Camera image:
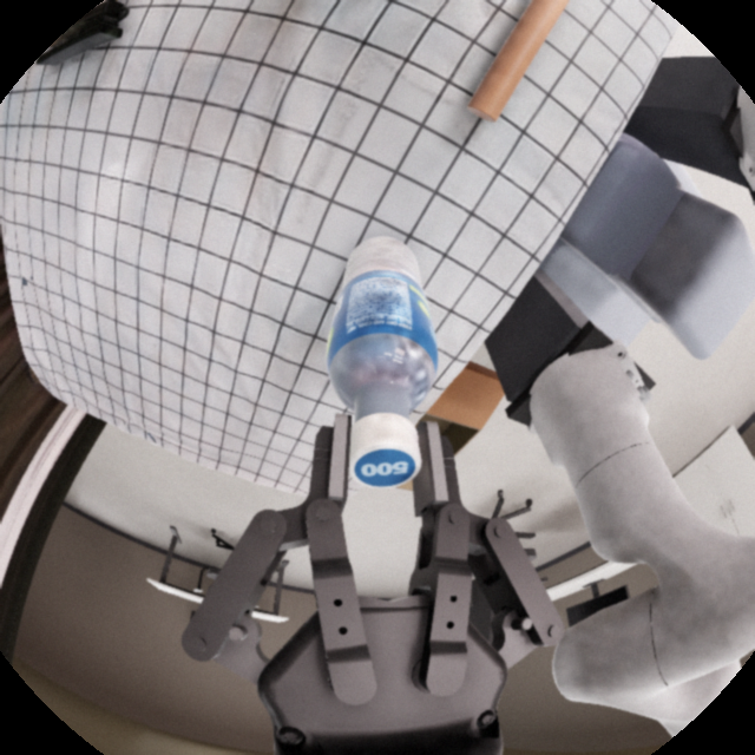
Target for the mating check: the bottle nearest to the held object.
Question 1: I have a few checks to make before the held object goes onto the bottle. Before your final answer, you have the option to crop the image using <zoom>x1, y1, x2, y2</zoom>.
<zoom>300, 380, 430, 510</zoom>
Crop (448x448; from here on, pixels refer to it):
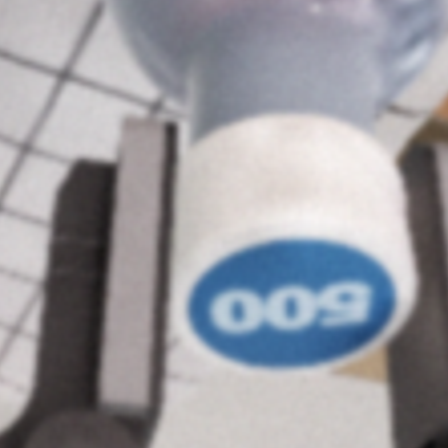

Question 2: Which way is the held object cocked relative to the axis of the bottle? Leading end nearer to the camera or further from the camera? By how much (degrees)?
6° further

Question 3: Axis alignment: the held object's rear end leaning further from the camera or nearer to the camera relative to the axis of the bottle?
nearer

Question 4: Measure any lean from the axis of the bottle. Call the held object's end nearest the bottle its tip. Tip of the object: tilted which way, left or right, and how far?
4° to the left

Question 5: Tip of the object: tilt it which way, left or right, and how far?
4° to the right

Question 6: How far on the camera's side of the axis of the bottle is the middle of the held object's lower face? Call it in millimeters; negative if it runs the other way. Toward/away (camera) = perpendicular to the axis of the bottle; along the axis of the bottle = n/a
-0.4
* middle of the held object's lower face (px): [282, 203]
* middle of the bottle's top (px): [281, 179]
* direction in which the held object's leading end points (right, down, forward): [-0.06, -0.58, 0.81]
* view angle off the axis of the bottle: 51°
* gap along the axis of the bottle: 3.7 mm
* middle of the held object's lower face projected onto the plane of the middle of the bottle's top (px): [282, 181]
